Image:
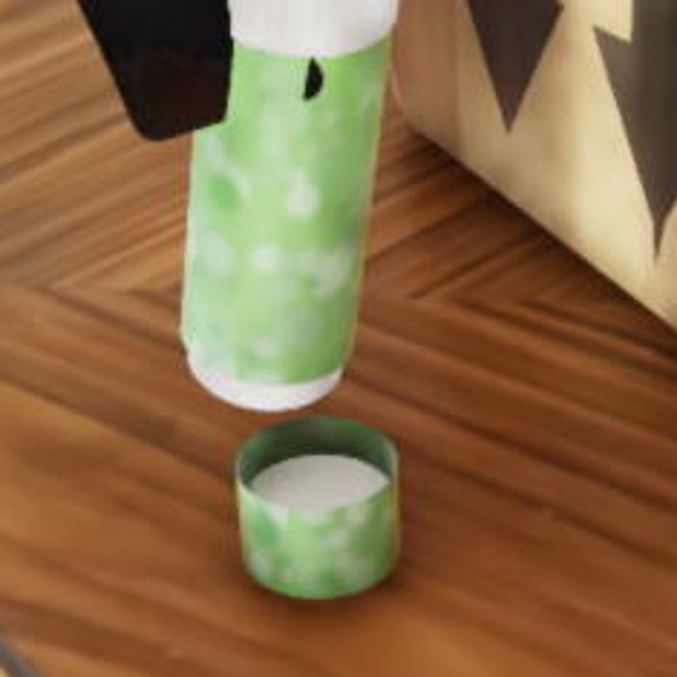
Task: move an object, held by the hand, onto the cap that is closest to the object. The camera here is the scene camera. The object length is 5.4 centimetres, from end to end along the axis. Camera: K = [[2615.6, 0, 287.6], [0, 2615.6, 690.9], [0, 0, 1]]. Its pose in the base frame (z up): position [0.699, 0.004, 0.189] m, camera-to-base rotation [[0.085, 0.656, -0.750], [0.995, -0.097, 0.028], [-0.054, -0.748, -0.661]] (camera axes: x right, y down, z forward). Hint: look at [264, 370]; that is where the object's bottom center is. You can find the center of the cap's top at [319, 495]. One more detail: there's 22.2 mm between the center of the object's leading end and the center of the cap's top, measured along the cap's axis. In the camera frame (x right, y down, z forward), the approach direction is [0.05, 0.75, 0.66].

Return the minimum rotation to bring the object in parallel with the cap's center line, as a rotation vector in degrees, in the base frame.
[7, -2, 0]
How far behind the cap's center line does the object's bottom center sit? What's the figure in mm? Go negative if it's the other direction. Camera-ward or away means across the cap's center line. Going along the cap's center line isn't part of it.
-7
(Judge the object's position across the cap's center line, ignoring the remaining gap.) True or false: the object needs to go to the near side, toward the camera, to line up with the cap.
False
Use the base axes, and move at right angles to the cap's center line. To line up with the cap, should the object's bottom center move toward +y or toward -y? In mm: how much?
+y, 5 mm
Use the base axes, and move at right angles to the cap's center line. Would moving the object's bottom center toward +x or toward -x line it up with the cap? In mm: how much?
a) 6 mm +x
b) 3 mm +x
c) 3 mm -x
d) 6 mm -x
d
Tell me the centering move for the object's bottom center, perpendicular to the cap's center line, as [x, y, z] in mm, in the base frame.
[-6.5, 5.4, 0.0]
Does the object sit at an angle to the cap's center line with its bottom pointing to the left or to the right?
Left
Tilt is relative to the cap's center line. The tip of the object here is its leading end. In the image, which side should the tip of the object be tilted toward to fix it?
Right
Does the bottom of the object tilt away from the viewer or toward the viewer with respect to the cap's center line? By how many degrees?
Away, 2°
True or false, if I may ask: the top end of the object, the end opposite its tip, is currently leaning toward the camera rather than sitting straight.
True
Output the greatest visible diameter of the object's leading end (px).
153 px
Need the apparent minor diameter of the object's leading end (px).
89 px
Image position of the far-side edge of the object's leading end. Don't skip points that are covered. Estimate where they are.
[262, 326]
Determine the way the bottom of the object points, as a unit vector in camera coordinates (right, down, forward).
[-0.08, 0.73, 0.68]
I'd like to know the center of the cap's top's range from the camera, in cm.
29.8 cm
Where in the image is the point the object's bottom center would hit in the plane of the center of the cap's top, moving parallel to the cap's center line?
[276, 535]
